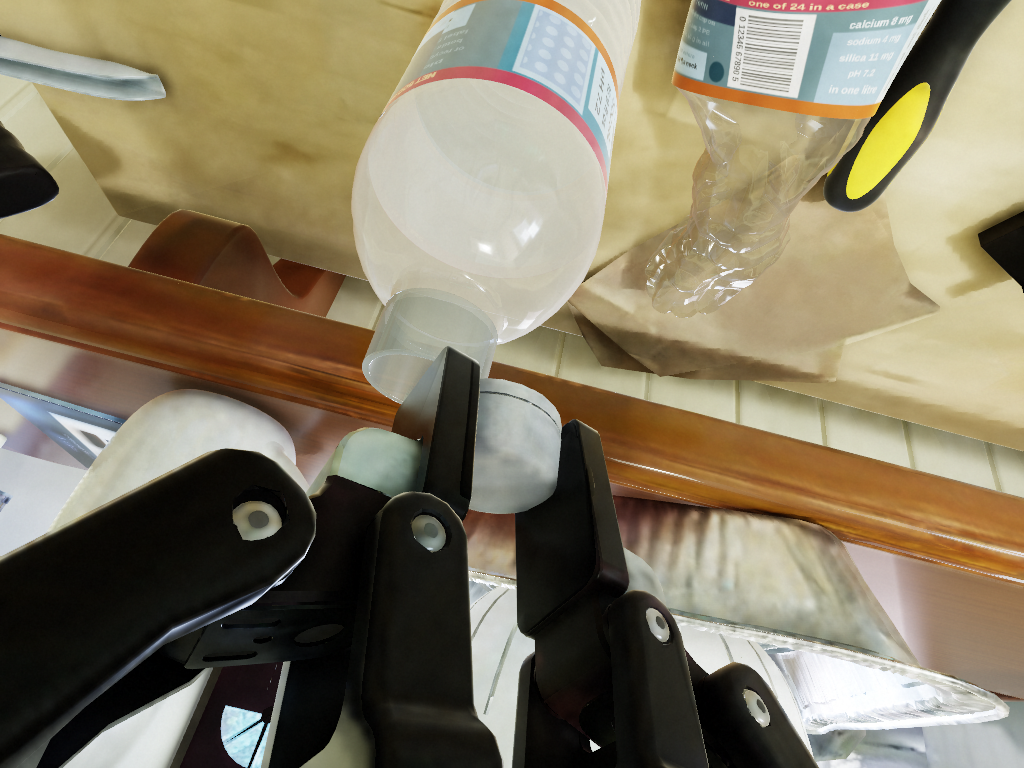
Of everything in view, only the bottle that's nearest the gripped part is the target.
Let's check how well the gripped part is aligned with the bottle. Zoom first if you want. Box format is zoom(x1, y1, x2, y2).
zoom(280, 180, 720, 620)
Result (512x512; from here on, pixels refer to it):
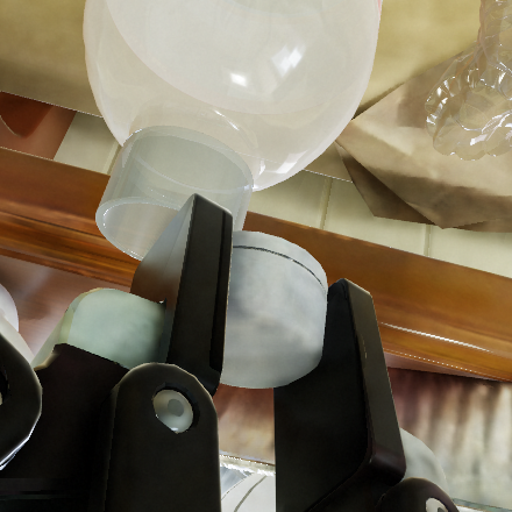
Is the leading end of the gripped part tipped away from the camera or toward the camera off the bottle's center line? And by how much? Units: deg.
Away, 11.2°
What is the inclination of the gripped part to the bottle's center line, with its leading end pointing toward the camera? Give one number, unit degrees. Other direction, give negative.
-11.2
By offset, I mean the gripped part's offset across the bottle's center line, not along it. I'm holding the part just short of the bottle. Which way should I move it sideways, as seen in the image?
Left.
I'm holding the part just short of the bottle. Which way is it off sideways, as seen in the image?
Right.
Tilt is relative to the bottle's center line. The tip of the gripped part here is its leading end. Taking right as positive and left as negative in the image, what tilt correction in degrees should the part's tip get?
2.4°
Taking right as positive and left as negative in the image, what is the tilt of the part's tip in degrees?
-2.4°
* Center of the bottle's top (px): (165, 240)
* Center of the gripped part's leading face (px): (253, 278)
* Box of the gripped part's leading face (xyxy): [179, 229, 327, 320]
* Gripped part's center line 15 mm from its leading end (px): (240, 351)
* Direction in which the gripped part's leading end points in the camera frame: [0.12, -0.75, 0.65]
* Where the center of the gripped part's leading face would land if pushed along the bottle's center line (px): (257, 261)
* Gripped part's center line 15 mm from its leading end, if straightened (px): (233, 357)
